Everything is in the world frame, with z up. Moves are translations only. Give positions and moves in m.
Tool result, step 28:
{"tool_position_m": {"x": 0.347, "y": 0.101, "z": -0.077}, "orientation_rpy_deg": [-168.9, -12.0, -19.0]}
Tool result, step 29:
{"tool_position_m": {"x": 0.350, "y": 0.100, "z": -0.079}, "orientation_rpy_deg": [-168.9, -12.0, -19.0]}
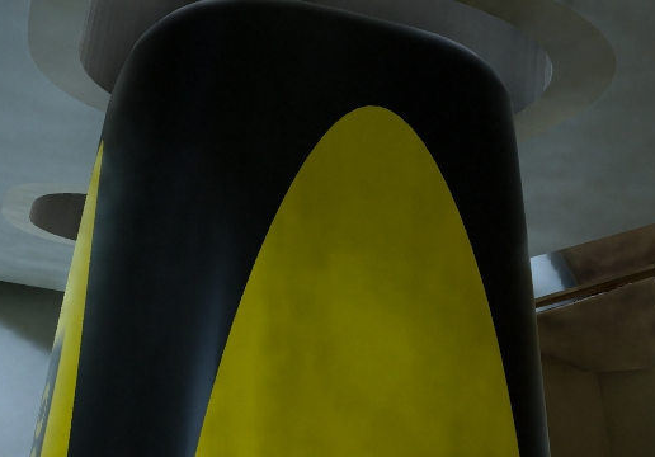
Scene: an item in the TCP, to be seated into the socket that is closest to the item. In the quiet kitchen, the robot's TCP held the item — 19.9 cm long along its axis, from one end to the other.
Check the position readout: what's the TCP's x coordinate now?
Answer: 0.350
